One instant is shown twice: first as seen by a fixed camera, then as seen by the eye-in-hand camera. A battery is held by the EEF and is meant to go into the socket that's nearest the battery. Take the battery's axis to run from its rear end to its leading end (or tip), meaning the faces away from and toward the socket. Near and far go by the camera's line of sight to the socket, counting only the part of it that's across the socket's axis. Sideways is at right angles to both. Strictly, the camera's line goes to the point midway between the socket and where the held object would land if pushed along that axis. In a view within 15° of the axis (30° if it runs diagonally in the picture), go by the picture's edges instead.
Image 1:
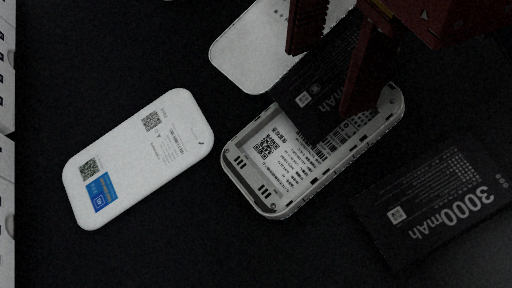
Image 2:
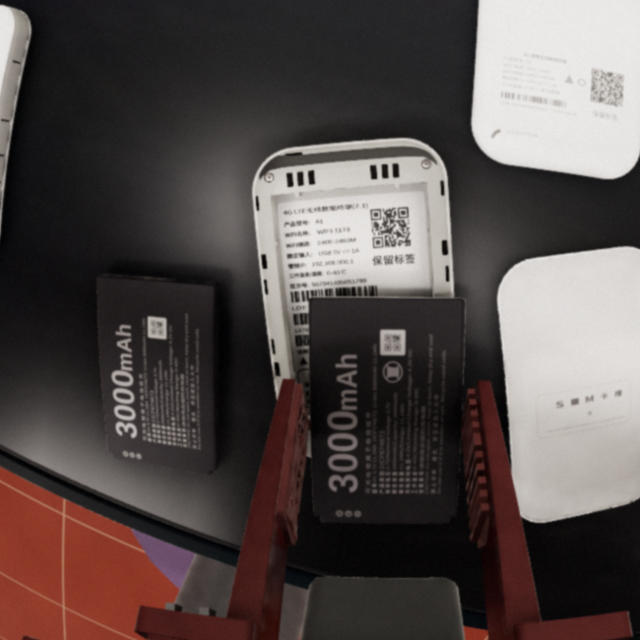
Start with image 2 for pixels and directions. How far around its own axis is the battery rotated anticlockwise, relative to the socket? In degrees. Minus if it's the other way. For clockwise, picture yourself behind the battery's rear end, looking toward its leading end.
-4.6
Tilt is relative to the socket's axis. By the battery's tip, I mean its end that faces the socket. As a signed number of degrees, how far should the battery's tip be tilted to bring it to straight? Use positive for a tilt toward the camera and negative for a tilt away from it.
+7.4°
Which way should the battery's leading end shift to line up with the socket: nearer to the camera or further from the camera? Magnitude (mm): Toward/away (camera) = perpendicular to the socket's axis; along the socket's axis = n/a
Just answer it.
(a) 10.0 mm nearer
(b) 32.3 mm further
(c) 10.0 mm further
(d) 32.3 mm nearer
d
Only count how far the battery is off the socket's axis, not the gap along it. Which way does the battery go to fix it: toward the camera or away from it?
Toward the camera, 32.3 mm.
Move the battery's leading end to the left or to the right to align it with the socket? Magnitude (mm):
12.2 mm left
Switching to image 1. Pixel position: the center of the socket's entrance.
[306, 127]
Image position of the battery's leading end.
[340, 78]
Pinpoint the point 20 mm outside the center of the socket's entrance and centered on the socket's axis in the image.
[295, 111]
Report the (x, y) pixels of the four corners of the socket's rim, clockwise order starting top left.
[233, 144], [330, 61], [384, 109], [280, 199]
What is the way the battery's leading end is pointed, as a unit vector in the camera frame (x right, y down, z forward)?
[0.46, 0.36, 0.81]
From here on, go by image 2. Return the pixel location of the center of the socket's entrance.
[357, 308]
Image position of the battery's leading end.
[386, 412]
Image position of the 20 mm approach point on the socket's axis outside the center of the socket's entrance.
[353, 323]
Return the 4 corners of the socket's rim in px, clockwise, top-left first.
[269, 194], [428, 180], [440, 415], [295, 424]
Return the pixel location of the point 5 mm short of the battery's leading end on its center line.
[386, 416]
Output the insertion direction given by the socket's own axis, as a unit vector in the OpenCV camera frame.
[0.01, -0.25, 0.97]
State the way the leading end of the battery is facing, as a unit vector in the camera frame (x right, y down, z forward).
[0.00, -0.12, 0.99]
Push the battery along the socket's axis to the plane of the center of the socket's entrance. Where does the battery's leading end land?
[386, 405]
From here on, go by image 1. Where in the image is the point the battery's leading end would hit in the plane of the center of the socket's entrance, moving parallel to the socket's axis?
[342, 83]
